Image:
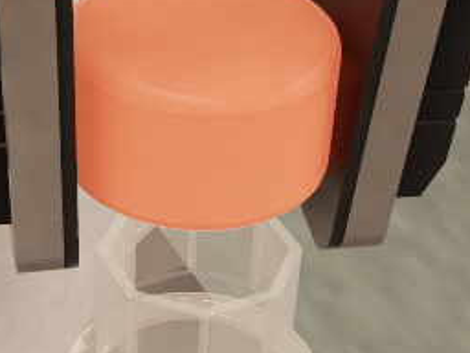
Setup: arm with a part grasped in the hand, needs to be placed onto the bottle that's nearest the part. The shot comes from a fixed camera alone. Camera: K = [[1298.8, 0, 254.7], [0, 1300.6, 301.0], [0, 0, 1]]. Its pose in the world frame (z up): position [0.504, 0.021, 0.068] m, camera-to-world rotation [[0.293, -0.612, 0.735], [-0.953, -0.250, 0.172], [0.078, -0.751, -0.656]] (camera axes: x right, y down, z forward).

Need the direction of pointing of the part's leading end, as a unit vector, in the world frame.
[-0.02, -0.02, -1.00]

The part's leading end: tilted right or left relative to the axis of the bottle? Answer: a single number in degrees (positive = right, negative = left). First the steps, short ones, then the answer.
Leading end at (196, 159)
10 mm back along its center line: (199, 80)
If it were straight, that would be at (200, 82)
The difference has a component of 0.9 px left
At about 9.37 px/mm, that's 0.9 / 9.37 = 0.1 mm
Its rear end leans asin(0.1 / 10) = 1° that way, so its leading end points right
=> 1

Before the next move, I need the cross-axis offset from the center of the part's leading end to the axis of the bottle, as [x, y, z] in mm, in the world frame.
[-0.9, -1.4, 0.0]

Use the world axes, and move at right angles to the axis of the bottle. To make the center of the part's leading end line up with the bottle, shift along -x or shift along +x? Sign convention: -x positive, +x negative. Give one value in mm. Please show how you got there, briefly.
Move right ≈ 1.1 mm, along [0.29, -0.96, 0.00]
Move farther from the camera ≈ -1.3 mm, along [0.96, 0.29, 0.00]
x: 1.1 × 0.29 + -1.3 × 0.96 = -0.9 mm
=> 0.9

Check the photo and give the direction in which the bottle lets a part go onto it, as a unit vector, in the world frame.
[0.00, 0.00, -1.00]

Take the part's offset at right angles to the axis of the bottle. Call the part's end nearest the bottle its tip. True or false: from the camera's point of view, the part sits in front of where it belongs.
False

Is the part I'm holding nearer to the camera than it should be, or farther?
It's farther than it should be.

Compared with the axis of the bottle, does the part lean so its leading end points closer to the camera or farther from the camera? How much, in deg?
2° closer
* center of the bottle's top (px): (200, 248)
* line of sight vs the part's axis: 57°
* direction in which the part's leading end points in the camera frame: [-0.07, 0.77, 0.64]
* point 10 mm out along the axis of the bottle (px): (204, 178)
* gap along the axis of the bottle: 11.7 mm
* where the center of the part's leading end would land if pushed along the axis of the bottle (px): (191, 240)
